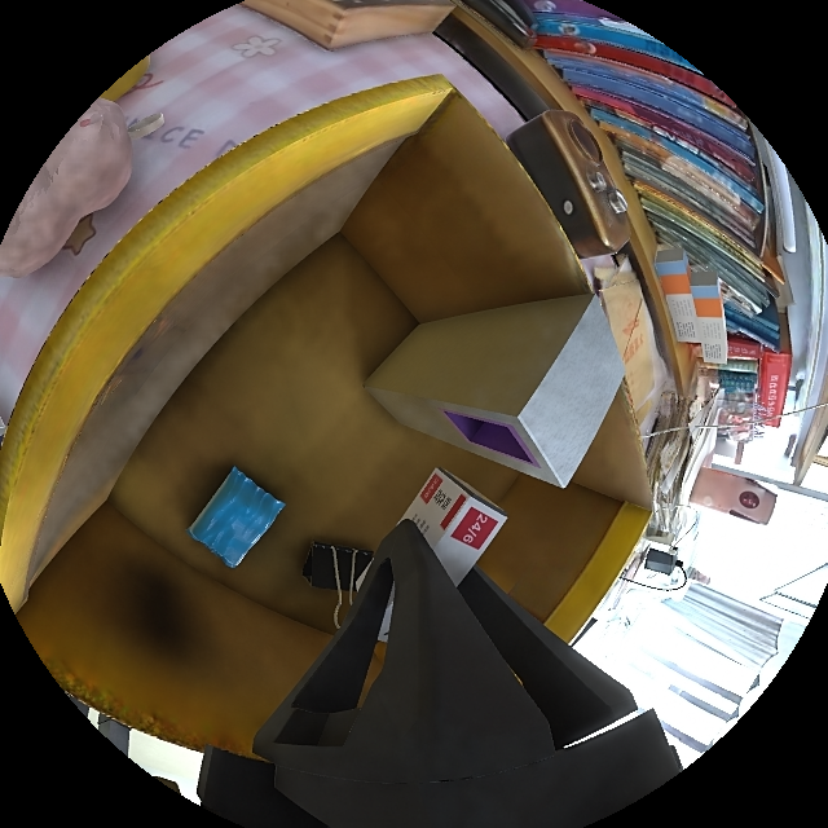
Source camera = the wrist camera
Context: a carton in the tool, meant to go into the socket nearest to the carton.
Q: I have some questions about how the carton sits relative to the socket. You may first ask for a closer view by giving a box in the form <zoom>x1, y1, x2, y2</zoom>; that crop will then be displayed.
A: <zoom>360, 300, 630, 570</zoom>
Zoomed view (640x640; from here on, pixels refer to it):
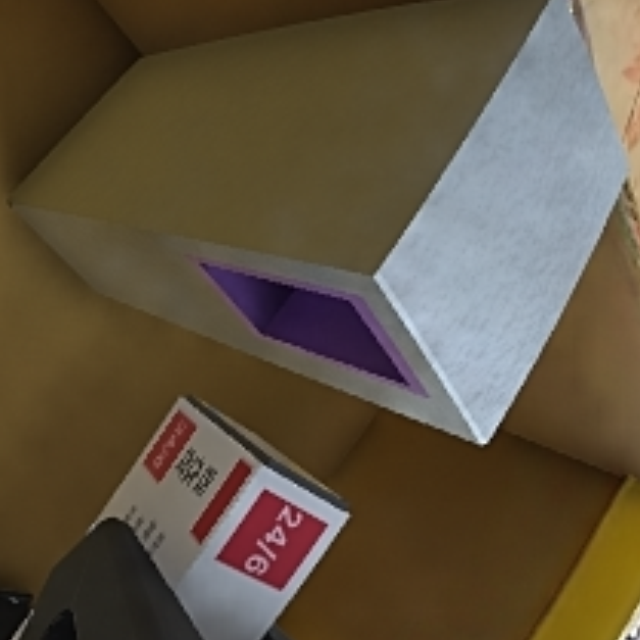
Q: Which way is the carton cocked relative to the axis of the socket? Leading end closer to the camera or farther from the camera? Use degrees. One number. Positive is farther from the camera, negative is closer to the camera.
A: -10.4
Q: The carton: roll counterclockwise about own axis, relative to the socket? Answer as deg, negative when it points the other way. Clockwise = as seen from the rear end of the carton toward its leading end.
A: 12.1
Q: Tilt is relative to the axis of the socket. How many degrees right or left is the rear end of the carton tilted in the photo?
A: 4.4° right.
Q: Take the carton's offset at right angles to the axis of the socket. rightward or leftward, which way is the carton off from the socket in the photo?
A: rightward
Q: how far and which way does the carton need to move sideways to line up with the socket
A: 6 mm left
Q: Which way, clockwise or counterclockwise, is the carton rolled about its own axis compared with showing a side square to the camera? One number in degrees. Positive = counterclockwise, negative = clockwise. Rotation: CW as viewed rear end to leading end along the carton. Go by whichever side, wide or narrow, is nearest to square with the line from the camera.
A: -31.3
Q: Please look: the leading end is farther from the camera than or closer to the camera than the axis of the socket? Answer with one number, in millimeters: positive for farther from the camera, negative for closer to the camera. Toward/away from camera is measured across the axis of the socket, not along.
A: 3
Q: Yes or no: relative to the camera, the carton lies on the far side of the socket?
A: Yes
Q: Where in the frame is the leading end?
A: [262, 444]
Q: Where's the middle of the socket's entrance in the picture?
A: [297, 320]
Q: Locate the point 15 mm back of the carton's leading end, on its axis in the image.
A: [198, 538]
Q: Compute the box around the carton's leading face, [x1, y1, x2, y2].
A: [184, 389, 355, 508]
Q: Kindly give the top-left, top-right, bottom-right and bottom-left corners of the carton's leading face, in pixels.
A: [184, 389], [258, 436], [355, 508], [267, 455]
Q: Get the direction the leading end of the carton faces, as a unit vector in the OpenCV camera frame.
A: [0.55, -0.83, 0.05]
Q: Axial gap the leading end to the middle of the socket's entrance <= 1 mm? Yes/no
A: no
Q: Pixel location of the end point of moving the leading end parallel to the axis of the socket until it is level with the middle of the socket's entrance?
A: [330, 353]
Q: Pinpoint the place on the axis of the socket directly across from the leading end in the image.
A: [226, 412]
